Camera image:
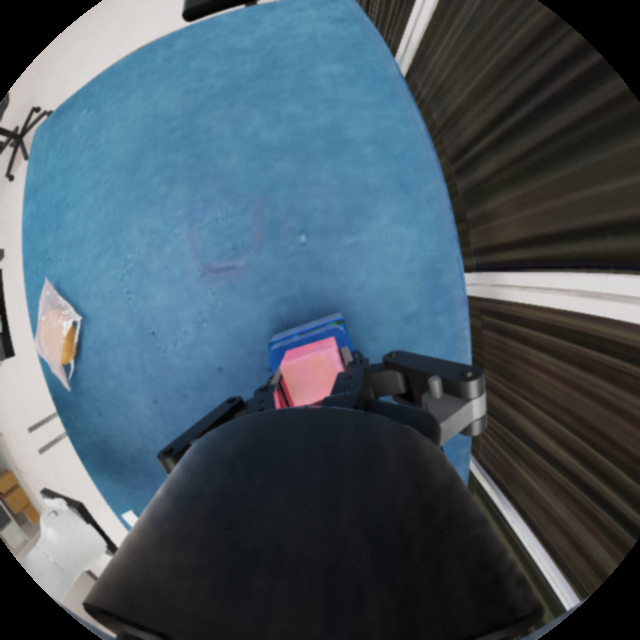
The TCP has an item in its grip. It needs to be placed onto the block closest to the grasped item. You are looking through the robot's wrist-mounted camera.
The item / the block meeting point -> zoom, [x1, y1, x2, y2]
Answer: [220, 260, 460, 500]
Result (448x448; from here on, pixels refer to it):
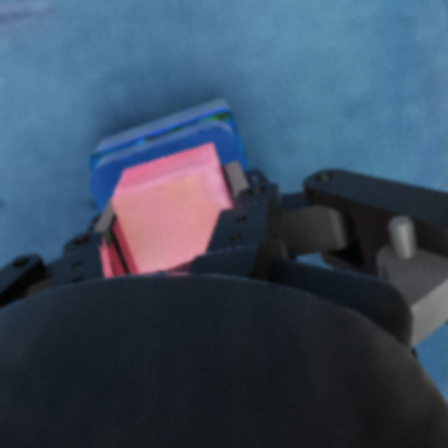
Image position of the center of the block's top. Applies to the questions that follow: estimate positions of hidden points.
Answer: (181, 217)
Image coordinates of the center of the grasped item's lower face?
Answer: (181, 198)
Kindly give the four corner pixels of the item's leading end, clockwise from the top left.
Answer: (123, 169), (212, 141), (238, 225), (152, 250)
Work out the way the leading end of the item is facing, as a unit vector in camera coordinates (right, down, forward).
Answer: [0.00, -0.15, 0.99]
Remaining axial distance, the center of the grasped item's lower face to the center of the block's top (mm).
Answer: 2.5 mm
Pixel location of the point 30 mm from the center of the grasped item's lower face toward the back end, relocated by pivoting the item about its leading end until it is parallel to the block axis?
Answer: (180, 227)
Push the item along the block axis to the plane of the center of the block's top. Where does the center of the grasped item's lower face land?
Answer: (181, 196)
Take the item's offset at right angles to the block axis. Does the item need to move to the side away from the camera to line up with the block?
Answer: Yes
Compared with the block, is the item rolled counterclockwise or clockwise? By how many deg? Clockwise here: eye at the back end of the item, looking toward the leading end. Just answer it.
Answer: clockwise, 2 degrees
